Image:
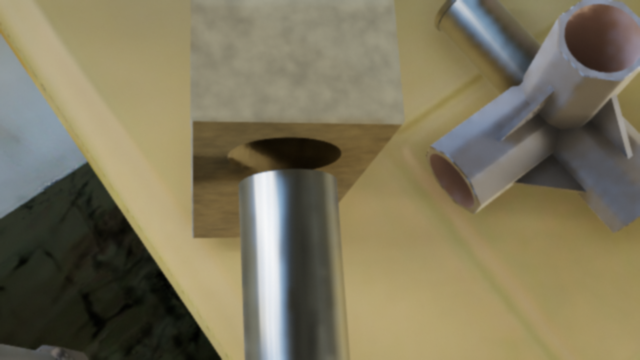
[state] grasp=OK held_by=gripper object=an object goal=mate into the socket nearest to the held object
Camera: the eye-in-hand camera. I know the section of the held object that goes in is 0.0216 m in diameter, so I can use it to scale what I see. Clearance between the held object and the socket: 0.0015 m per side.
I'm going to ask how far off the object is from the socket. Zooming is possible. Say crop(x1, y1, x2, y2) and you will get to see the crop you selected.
crop(140, 30, 470, 360)
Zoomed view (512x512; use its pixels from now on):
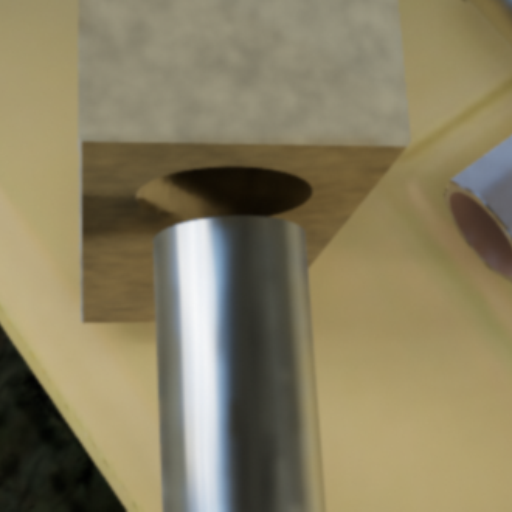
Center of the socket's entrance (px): (224, 196)
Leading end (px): (229, 236)
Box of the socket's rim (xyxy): [135, 166, 311, 221]
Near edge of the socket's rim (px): (223, 166)
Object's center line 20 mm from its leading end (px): (237, 376)
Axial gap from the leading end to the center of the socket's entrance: 4.8 mm
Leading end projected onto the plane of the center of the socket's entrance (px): (228, 204)
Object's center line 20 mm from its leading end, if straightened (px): (234, 376)

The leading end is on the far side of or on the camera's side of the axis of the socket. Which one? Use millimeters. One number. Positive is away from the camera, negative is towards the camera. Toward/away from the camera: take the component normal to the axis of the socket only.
+3.7
